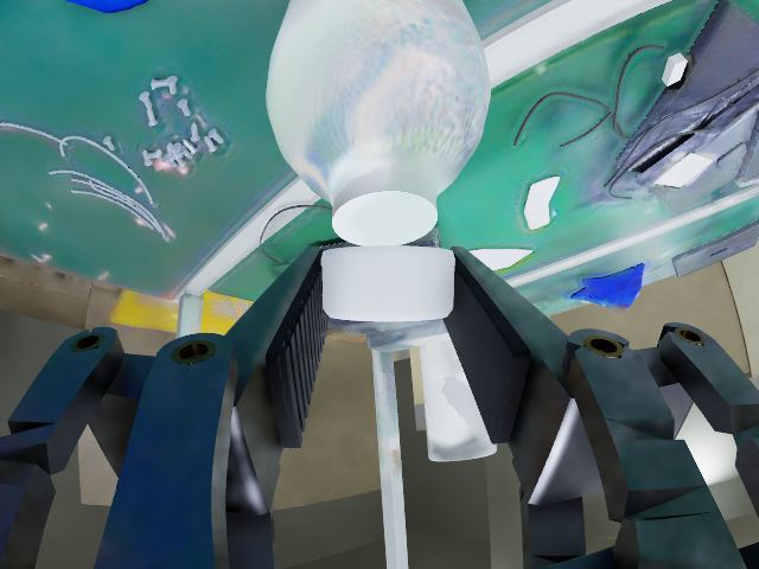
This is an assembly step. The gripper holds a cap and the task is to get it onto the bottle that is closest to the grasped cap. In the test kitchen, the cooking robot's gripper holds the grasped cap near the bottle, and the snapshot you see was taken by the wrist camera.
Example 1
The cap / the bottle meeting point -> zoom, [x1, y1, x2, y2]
[300, 160, 480, 340]
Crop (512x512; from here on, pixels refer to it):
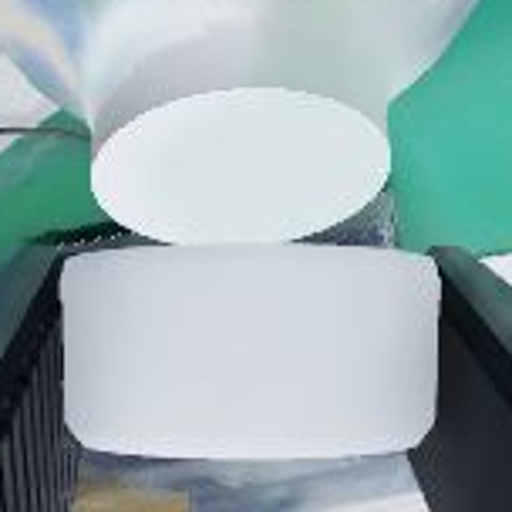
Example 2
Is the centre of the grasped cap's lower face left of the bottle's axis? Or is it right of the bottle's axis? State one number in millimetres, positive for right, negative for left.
0
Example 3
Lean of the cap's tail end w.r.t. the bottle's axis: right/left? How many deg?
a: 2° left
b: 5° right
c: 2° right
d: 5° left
d
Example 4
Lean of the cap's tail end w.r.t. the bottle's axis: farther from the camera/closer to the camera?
farther
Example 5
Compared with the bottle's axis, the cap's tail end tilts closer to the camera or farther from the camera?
farther
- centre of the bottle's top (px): (241, 177)
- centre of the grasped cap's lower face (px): (249, 263)
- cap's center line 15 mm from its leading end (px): (249, 420)
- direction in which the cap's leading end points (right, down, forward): [0.00, -1.00, 0.00]
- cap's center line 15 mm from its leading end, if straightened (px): (262, 412)
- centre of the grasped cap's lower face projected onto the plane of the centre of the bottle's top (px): (242, 176)
